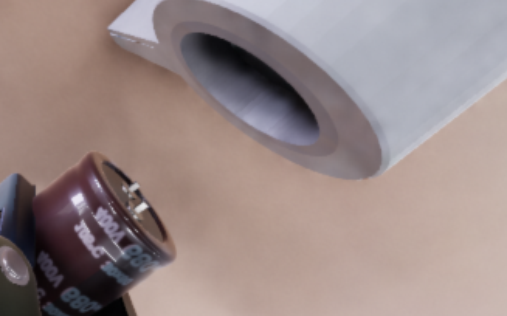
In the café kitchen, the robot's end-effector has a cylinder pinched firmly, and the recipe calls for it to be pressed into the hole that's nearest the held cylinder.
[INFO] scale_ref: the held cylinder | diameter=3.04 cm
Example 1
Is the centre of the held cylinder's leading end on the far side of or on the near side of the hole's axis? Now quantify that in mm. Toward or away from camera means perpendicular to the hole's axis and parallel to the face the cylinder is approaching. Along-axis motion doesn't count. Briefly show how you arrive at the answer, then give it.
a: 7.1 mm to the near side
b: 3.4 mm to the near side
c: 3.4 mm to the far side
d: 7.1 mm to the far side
Leading end at (141, 192), hole at (239, 89)
Gap along the axis ≈ 29.3 mm
Pushed straight in, it lands at (241, 106)
Its miss has a component of 11.8 px to the far side
Scale that way ≈ 1.66 px/mm
Offset = 11.8 / 1.66 = 7.1 mm
Answer: d

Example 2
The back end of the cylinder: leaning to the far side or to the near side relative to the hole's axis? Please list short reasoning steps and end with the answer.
If it were straight, the cylinder would be seen about 93° from end-on
It's seen about 100° from end-on
Its back end leans 100 - 93 = 7° to the far side, so its leading end points to the near side
Answer: far side

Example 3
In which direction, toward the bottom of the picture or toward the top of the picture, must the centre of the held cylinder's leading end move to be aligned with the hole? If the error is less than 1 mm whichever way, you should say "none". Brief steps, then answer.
Leading end at (141, 192), hole at (239, 89)
Gap along the axis ≈ 29.3 mm
Pushed straight in, it lands at (241, 106)
Its miss has a component of 14.5 px toward the bottom of the picture
Scale that way ≈ 5.07 px/mm
Offset = 14.5 / 5.07 = 2.9 mm
Answer: up

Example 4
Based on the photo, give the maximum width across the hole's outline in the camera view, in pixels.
169

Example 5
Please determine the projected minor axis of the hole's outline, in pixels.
59

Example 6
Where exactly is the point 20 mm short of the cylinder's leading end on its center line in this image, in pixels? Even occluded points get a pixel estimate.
(78, 239)
